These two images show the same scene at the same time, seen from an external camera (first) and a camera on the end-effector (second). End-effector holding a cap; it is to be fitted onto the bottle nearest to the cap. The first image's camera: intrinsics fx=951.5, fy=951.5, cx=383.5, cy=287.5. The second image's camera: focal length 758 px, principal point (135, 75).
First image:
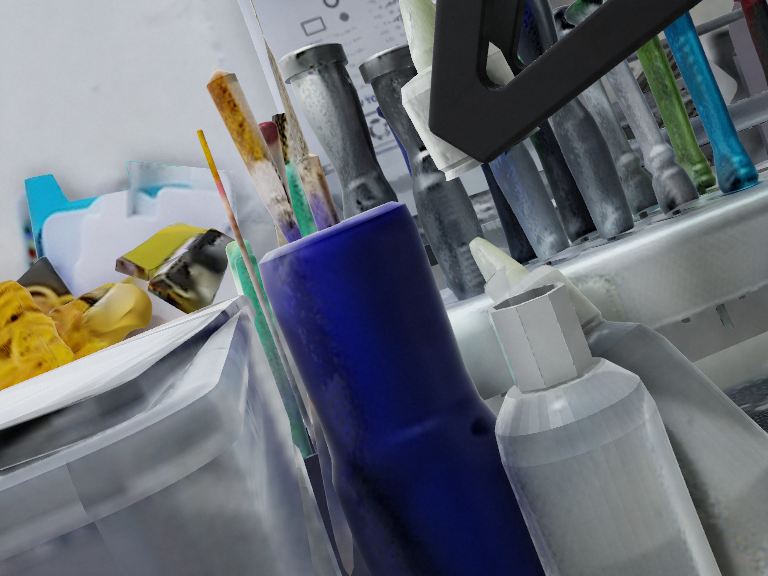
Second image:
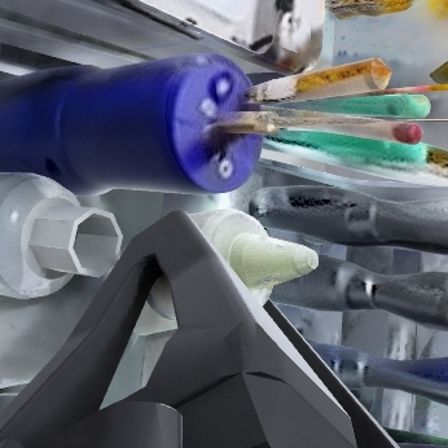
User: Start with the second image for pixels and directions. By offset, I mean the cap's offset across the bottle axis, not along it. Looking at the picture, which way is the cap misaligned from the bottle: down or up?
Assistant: Down

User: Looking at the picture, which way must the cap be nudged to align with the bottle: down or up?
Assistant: Up

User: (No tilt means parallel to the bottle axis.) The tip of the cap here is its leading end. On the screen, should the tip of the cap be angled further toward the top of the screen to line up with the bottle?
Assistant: Yes

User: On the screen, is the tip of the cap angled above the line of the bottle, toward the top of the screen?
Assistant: No

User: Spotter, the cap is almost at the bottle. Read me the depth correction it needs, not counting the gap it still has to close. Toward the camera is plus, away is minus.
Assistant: -1.1 mm
